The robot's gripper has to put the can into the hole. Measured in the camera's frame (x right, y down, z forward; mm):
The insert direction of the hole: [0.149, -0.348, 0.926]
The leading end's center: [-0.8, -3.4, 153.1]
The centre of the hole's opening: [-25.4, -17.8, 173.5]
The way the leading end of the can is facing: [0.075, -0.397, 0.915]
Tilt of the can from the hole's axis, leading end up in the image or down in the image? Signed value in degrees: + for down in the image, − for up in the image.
-3
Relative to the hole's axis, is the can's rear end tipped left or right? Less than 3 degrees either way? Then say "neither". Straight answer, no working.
Right
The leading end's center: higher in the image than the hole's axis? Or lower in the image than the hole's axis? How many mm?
Lower, 6 mm
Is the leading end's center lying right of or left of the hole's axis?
Right
